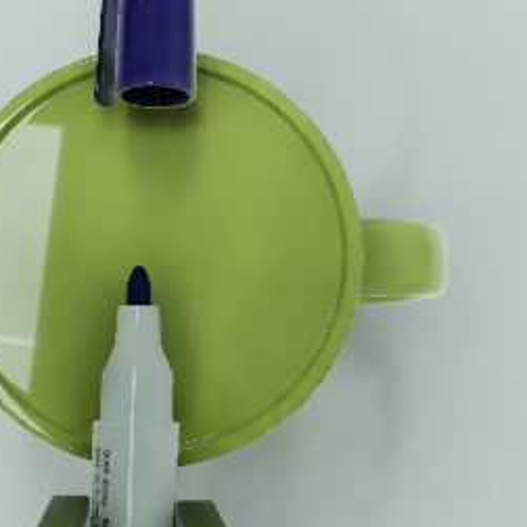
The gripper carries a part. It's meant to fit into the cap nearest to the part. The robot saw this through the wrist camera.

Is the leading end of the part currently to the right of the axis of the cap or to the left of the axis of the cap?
Left
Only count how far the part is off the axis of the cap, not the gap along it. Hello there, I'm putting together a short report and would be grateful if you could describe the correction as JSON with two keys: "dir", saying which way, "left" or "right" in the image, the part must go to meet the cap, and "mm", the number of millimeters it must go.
{"dir": "right", "mm": 1.8}
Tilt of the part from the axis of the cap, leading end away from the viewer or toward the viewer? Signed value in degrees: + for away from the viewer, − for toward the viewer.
+1
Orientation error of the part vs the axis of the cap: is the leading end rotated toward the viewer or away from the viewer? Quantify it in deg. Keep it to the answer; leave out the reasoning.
Away, 1°
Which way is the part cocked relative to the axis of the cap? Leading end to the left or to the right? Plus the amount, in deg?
Left, 2°
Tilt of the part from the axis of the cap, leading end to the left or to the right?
Left
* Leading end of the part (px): [139, 264]
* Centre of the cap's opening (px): [155, 96]
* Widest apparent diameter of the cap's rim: 69 px
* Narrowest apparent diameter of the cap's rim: 21 px
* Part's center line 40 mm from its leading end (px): [134, 485]
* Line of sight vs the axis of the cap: 72°
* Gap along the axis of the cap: 31.6 mm
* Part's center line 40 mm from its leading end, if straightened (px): [127, 484]
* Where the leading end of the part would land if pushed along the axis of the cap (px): [145, 96]
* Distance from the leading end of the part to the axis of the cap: 1.8 mm
